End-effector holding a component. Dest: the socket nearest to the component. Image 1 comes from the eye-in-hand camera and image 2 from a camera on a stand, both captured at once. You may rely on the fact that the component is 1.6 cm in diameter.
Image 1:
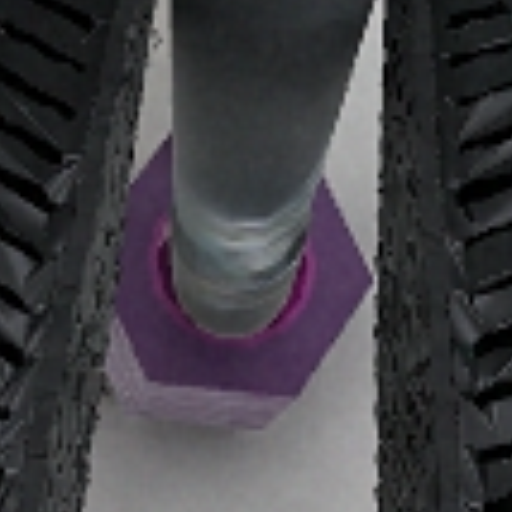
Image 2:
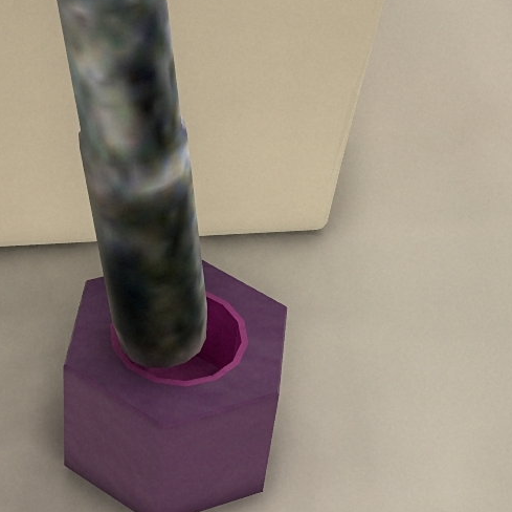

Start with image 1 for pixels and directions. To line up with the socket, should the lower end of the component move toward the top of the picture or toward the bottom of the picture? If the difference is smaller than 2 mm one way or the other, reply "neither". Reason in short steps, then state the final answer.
Leading end at (230,288), socket at (232,262)
Gap along the axis ≈ 1.2 mm
Pushed straight in, it lands at (229,290)
Its miss has a component of 28.6 px toward the bottom of the picture
Scale that way ≈ 7.01 px/mm
Offset = 28.6 / 7.01 = 4.1 mm
=> up
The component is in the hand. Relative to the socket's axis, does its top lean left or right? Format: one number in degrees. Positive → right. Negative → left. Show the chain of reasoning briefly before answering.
Leading end at (230,288)
50 mm back along its center line: (243,194)
If it were straight, that would be at (311,170)
The difference has a component of 66.3 px left
At about 9.17 px/mm, that's 66.3 / 9.17 = 7.2 mm
Its top leans asin(7.2 / 50) = 8° that way, so its leading end points right
=> -8
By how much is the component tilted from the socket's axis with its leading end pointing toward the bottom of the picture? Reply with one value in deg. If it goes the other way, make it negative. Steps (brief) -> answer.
Leading end at (230,288)
50 mm back along its center line: (243,194)
If it were straight, that would be at (311,170)
The difference has a component of 28.1 px toward the bottom of the picture
At about 8.9 px/mm, that's 28.1 / 8.9 = 3.2 mm
Its top leans asin(3.2 / 50) = 4° that way, so its leading end points toward the top of the picture
=> -4
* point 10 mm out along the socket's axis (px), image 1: (245,242)
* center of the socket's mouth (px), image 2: (179,334)
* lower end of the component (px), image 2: (164,341)
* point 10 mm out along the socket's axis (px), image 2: (182,291)
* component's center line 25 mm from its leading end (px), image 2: (146,226)
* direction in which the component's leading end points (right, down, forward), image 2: [0.07, 0.72, 0.69]
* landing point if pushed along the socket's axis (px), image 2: (163,346)
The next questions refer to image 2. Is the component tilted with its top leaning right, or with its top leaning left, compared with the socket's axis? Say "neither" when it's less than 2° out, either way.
left
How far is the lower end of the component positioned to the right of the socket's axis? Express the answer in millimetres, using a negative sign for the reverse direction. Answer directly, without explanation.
-2.4
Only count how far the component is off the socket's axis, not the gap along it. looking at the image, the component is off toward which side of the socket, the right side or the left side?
the left side
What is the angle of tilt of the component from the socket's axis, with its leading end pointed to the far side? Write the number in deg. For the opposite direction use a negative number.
-1
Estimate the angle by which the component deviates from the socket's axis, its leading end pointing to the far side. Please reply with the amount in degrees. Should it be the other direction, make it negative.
-1
